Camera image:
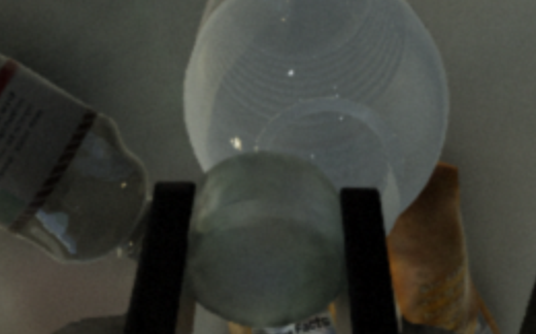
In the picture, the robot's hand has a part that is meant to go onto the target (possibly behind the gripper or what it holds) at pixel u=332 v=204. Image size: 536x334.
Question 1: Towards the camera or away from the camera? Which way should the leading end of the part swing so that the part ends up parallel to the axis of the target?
away
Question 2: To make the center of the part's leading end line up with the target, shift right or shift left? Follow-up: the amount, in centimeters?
right, 1.20 cm
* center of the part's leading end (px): [264, 215]
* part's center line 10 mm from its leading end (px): [264, 254]
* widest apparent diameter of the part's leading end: 155 px
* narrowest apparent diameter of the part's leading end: 123 px
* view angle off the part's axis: 39°
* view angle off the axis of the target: 29°
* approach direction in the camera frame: [0.00, -0.31, 0.95]
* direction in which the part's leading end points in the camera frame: [-0.01, -0.46, 0.89]
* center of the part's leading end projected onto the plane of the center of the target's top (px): [264, 204]
